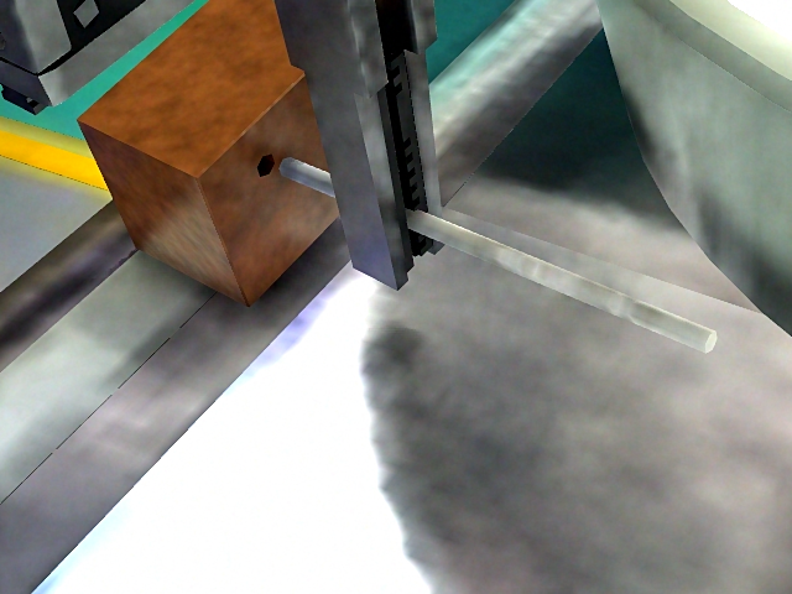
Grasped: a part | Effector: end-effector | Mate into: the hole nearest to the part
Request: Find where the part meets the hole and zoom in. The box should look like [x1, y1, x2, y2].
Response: [240, 100, 370, 230]
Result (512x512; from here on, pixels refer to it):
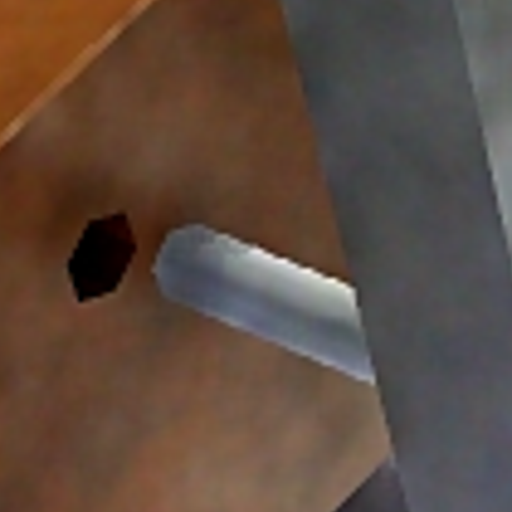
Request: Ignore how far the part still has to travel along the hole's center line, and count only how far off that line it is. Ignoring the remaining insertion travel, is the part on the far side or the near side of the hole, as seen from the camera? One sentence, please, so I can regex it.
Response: It is on the far side.
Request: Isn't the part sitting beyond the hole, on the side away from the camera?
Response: Yes
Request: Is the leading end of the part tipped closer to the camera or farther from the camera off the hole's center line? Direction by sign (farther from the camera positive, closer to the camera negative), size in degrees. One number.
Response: 2
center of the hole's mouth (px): [101, 257]
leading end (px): [180, 260]
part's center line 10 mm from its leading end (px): [312, 315]
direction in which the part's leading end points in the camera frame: [-0.76, -0.34, 0.56]
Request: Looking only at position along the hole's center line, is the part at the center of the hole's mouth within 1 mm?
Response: yes
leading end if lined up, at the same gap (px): [105, 258]
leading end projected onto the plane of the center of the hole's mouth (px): [176, 258]
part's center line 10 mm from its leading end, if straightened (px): [314, 322]
